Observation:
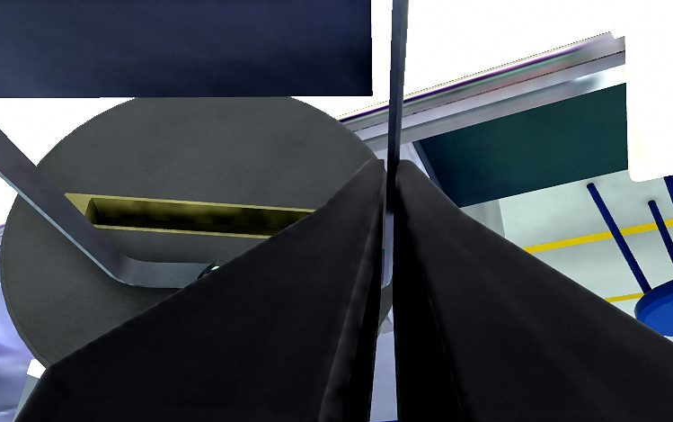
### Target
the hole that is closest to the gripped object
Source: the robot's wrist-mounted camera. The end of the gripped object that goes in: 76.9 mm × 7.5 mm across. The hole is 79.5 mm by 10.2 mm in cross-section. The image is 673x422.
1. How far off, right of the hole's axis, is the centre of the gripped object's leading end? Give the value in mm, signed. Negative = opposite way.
10.2

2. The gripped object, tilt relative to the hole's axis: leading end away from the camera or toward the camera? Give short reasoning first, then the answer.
If it were straight, the gripped object would be seen about 28° from end-on
It's seen about 24° from end-on
Its tail end leans 28 - 24 = 4° toward the camera, so its leading end points away from the camera
Answer: Away

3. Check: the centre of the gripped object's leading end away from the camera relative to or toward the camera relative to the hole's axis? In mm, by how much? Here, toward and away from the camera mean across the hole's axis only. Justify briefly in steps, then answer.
Leading end at (254, 278), hole at (214, 218)
Gap along the axis ≈ 9.4 mm
Pushed straight in, it lands at (255, 293)
Its miss has a component of 78.7 px toward the camera
Scale that way ≈ 2.81 px/mm
Offset = 78.7 / 2.81 = 28.0 mm
Answer: Toward, 28.0 mm

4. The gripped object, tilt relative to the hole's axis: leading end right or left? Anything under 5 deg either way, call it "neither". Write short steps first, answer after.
Leading end at (254, 278)
50 mm back along its center line: (205, 188)
If it were straight, that would be at (250, 166)
The difference has a component of 47.4 px left
At about 4.99 px/mm, that's 47.4 / 4.99 = 9.5 mm
Its tail end leans asin(9.5 / 50) = 11° that way, so its leading end points right
Answer: Right

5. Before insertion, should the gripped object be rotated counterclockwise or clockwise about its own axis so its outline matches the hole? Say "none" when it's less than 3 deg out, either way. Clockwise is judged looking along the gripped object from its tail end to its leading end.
none

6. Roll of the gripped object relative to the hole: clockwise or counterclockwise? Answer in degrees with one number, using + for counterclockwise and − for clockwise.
-2
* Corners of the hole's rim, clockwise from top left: (90, 197), (337, 213), (337, 240), (81, 223)
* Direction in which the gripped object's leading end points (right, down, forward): [0.07, 0.46, 0.88]
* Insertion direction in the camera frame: [-0.10, 0.56, 0.82]
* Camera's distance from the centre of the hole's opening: 17.9 cm
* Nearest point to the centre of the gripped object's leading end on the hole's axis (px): (211, 201)
